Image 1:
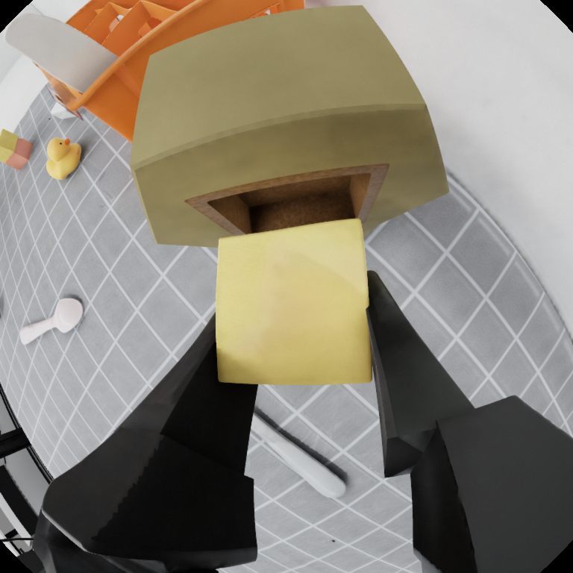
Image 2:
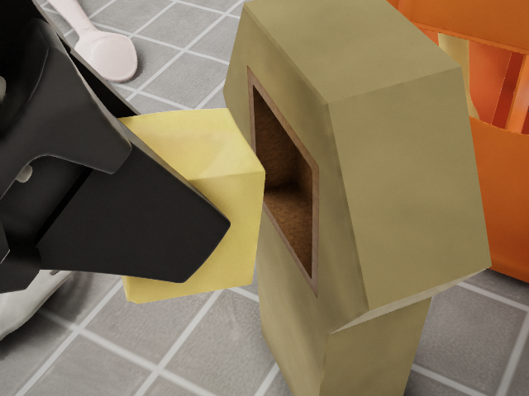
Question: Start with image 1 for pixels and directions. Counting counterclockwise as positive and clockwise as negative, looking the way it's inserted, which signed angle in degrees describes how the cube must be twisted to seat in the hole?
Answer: -7°

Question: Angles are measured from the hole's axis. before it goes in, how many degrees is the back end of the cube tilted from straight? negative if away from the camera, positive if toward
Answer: +8°

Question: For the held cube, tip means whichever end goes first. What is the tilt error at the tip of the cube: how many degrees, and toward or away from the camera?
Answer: 8° away from the camera

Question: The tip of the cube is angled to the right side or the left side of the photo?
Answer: It is angled to the right side.
